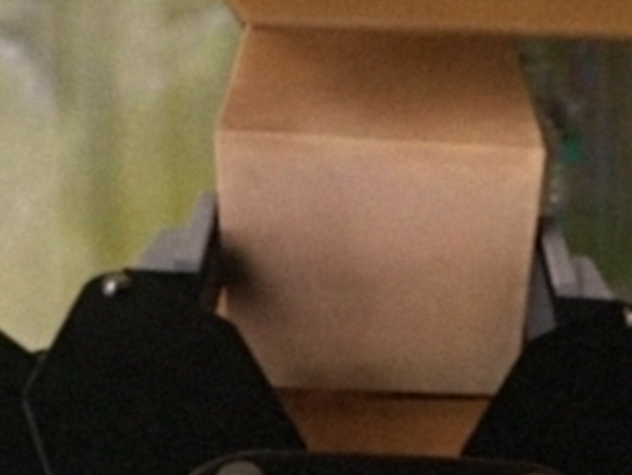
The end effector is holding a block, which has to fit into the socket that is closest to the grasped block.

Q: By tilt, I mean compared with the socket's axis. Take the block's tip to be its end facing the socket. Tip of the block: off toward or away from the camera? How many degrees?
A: Away, 9.1°
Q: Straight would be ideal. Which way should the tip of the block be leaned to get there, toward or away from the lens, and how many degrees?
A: Toward the lens, 9.1°
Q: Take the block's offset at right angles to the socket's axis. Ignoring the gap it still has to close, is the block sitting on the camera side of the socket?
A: Yes
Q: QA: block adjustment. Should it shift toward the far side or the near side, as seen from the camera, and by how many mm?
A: Far side, 4.9 mm
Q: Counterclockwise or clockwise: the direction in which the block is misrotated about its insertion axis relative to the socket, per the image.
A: clockwise
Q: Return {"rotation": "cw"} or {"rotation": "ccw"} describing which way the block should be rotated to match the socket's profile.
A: {"rotation": "ccw"}
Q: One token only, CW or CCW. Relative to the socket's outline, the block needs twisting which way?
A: CCW
